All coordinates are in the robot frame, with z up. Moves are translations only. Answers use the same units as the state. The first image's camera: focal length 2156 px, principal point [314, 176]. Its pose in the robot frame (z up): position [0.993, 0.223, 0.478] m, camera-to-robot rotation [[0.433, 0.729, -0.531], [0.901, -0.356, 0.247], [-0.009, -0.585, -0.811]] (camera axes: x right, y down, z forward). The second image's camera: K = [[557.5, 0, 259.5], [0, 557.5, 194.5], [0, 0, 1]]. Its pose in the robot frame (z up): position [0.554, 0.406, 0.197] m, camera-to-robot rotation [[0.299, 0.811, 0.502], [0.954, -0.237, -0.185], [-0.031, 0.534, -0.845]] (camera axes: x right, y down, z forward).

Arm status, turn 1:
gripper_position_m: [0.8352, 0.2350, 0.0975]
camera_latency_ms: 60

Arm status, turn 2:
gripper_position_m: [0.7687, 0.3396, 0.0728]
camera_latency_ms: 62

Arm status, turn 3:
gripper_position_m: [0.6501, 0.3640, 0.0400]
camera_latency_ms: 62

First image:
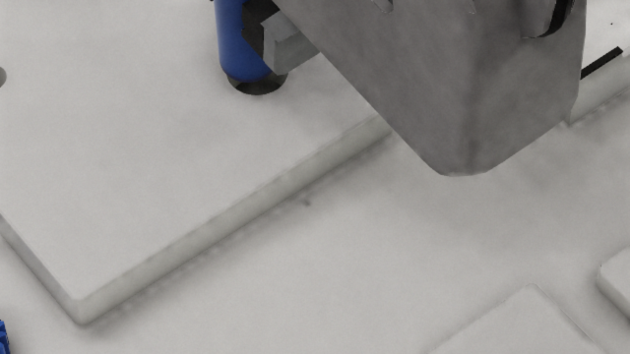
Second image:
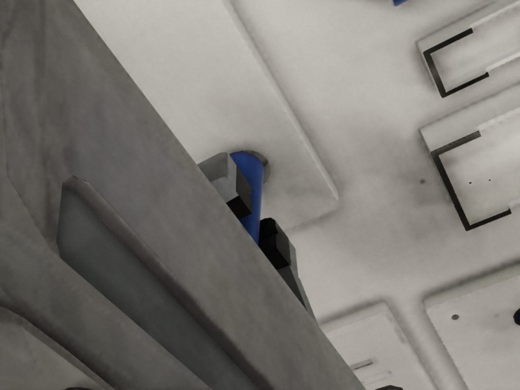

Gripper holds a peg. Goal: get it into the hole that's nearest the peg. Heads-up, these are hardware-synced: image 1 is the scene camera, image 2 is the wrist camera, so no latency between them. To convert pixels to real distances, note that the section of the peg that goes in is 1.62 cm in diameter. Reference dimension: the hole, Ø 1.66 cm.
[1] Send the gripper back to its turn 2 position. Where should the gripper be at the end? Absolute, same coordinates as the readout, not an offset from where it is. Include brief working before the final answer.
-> Now at [0.6501, 0.3640, 0.0400]
Move by [0.1186, -0.0244, 0.0328]
x: 0.6501 + 0.1186 = 0.7687
y: 0.3640 - 0.0244 = 0.3396
z: 0.0400 + 0.0328 = 0.0728
Answer: [0.7687, 0.3396, 0.0728]
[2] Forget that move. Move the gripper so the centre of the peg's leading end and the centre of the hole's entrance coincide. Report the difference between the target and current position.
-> [0.0030, 0.0012, -0.0029]
